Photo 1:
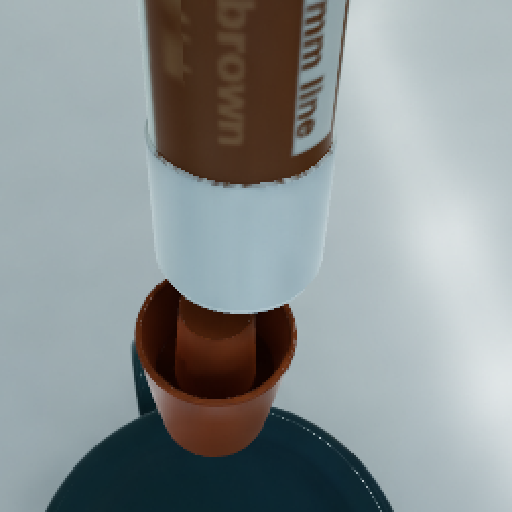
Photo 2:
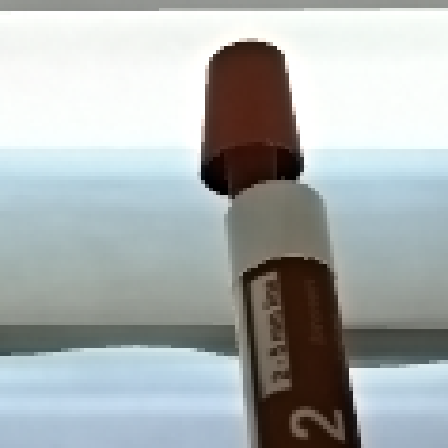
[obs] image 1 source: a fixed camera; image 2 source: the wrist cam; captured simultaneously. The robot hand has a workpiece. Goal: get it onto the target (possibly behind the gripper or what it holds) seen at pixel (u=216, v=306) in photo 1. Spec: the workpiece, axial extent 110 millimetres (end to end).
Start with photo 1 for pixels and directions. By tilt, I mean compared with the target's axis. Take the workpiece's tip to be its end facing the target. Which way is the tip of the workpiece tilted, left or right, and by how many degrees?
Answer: Right, 2 degrees
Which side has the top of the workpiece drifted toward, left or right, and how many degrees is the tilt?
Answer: Left, 2°
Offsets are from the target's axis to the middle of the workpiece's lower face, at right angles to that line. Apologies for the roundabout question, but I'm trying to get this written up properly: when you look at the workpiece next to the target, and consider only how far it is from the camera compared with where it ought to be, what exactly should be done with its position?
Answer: Move it closer to the camera
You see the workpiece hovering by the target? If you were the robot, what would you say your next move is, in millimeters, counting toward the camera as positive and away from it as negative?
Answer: +3.7 mm
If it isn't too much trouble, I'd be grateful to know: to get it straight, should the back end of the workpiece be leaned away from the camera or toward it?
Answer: Toward
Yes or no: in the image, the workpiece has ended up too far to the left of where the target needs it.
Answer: No
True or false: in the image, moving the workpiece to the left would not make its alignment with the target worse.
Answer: True
